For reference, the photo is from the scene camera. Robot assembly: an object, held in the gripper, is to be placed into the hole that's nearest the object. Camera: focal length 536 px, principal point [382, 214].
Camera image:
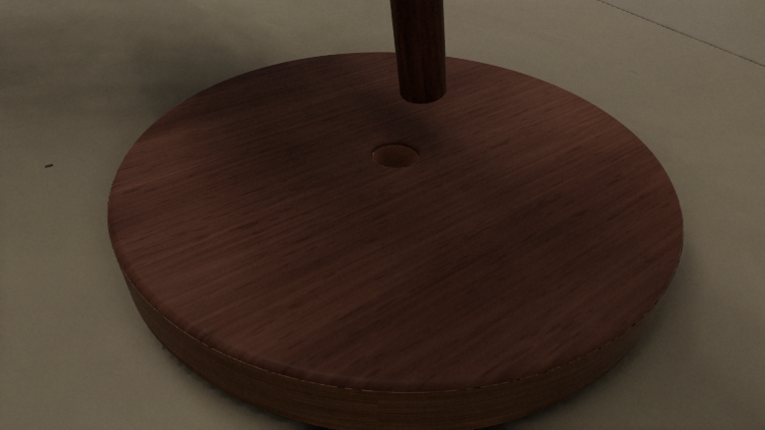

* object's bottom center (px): [423, 92]
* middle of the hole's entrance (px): [395, 153]
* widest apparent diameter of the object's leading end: 47 px
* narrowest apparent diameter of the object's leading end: 24 px
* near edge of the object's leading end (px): [423, 105]
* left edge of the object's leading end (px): [400, 94]
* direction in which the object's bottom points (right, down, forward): [0.12, 0.73, 0.67]
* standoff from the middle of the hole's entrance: 17.1 mm
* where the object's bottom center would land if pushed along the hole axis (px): [419, 150]
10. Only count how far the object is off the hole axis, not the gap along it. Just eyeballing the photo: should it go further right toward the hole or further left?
It should go further left.
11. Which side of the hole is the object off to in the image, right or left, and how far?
Right, 6.4 mm
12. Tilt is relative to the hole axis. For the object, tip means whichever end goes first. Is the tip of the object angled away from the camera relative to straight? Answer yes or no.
yes
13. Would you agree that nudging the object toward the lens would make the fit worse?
No
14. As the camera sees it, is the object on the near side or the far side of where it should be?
the far side
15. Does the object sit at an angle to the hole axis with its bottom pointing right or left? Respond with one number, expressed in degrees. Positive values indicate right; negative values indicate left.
7.9
